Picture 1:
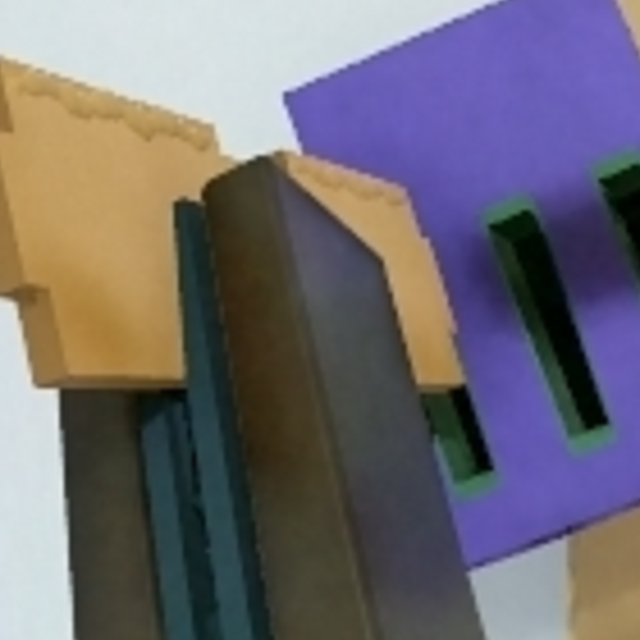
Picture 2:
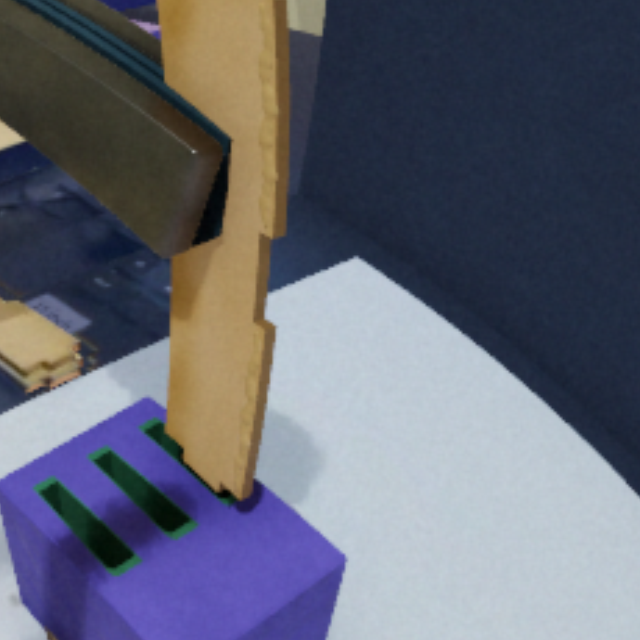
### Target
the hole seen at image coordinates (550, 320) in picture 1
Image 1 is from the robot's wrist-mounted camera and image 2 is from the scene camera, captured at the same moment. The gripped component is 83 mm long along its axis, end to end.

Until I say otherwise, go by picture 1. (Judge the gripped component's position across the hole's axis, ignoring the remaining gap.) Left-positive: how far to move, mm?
-12 mm
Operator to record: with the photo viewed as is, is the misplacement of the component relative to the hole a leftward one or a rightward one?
Leftward
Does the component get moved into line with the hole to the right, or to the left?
right
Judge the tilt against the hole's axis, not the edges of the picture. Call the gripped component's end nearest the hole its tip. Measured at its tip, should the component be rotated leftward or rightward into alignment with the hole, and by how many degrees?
Leftward, 7°
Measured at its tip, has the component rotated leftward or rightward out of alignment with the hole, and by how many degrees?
Rightward, 7°
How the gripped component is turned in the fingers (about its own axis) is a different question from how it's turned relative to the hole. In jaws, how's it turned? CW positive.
+4°
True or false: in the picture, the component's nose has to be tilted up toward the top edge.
False
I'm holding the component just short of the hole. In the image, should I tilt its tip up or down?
Down
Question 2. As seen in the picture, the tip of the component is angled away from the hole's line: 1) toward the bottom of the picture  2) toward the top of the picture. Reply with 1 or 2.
2
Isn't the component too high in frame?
Yes
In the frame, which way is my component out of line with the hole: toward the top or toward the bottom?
top
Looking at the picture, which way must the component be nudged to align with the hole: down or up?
Down
